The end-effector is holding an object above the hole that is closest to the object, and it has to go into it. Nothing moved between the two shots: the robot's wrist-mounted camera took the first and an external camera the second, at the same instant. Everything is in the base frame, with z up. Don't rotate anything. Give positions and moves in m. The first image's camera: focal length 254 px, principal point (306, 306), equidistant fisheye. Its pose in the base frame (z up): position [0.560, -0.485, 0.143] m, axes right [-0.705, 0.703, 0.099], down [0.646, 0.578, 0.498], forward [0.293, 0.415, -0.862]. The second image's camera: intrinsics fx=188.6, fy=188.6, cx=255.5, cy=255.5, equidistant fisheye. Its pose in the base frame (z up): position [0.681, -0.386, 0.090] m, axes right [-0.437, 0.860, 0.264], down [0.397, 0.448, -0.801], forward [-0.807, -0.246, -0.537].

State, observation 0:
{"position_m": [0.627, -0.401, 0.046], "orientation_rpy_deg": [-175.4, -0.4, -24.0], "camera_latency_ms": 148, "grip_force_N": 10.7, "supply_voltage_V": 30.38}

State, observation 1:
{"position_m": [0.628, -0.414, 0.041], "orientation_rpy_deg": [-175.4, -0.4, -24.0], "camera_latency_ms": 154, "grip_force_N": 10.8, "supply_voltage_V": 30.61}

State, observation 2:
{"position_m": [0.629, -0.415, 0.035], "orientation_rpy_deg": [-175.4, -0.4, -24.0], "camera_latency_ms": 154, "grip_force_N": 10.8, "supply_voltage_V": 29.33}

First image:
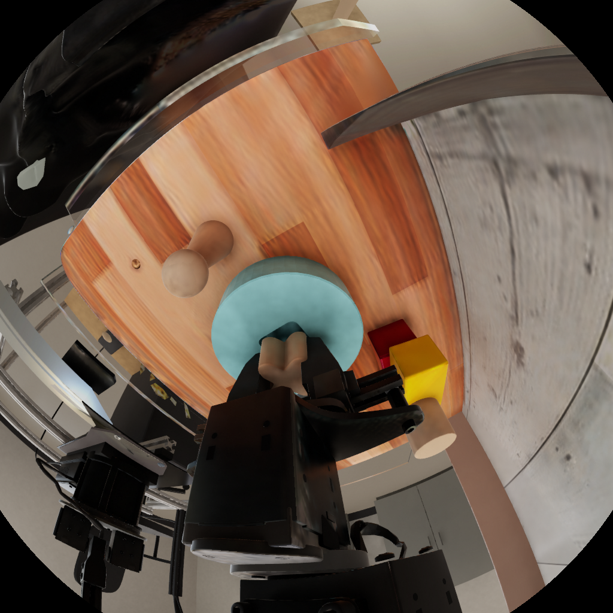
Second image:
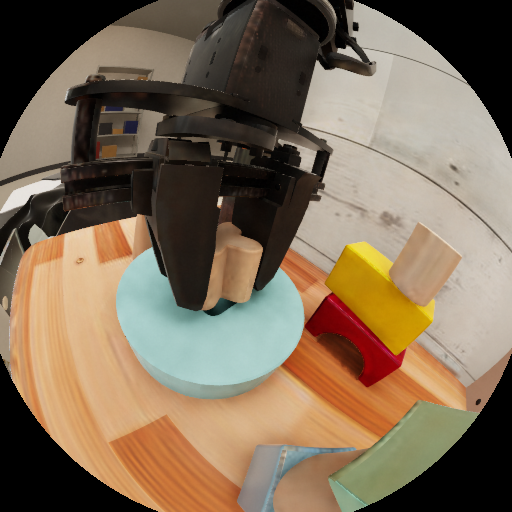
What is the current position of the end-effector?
[0.629, -0.415, 0.035]
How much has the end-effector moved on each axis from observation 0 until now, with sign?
[0.002, -0.014, -0.011]
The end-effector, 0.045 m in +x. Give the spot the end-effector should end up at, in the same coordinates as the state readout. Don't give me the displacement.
[0.674, -0.415, 0.035]
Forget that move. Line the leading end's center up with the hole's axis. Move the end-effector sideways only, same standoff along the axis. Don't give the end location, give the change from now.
[-0.002, -0.002, 0.000]
